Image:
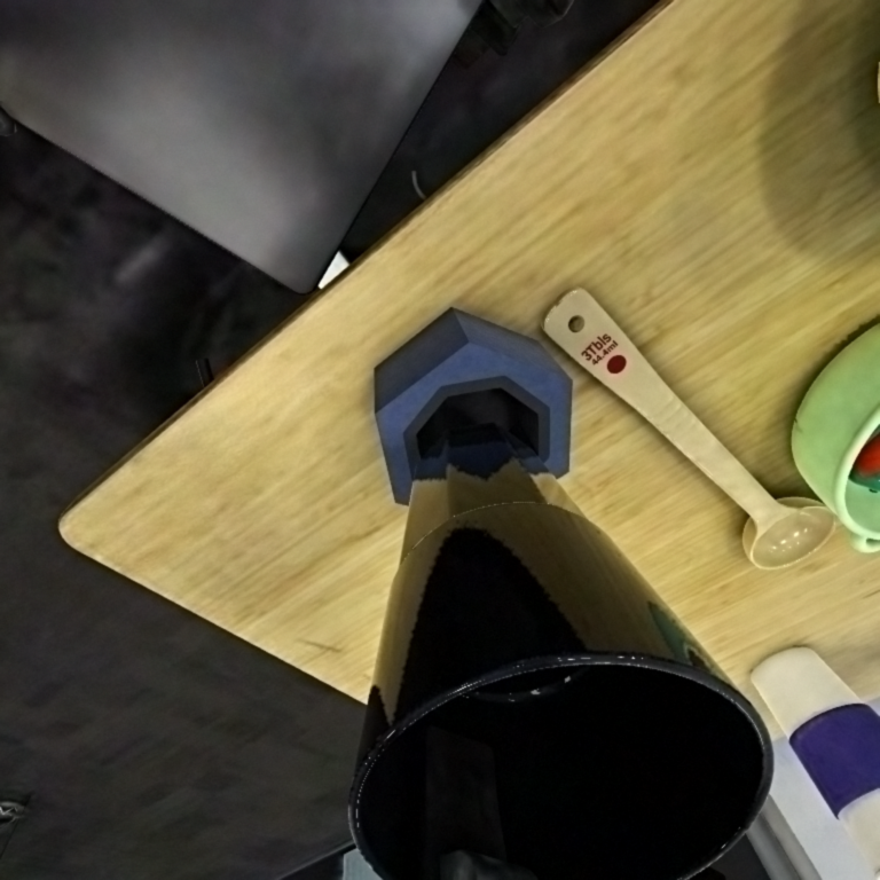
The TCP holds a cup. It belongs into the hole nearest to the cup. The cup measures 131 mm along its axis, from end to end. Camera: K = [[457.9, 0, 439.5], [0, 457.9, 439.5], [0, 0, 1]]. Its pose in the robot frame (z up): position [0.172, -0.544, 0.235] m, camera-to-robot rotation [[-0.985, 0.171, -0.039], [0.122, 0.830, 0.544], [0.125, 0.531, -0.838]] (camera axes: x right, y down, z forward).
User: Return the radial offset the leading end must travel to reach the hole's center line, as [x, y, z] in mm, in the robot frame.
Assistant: [-6.0, -0.8, 0.0]
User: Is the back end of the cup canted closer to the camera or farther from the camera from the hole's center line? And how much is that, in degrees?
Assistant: 10° closer
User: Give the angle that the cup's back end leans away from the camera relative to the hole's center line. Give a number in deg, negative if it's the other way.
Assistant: -10
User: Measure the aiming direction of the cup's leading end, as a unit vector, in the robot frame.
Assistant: [-0.06, 0.17, -0.98]
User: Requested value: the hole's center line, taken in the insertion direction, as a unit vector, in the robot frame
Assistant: [0.00, 0.00, -1.00]
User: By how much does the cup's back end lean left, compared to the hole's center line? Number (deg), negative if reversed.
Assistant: 1
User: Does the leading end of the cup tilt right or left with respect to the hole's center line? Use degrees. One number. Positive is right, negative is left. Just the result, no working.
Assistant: 1
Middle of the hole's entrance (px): (479, 445)
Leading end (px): (476, 477)
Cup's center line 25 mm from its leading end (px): (483, 507)
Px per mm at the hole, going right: 2.1
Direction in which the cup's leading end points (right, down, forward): [-0.05, -0.39, 0.92]
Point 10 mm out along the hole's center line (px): (483, 457)
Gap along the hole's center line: 23.0 mm
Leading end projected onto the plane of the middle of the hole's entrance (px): (467, 449)
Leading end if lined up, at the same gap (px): (489, 474)
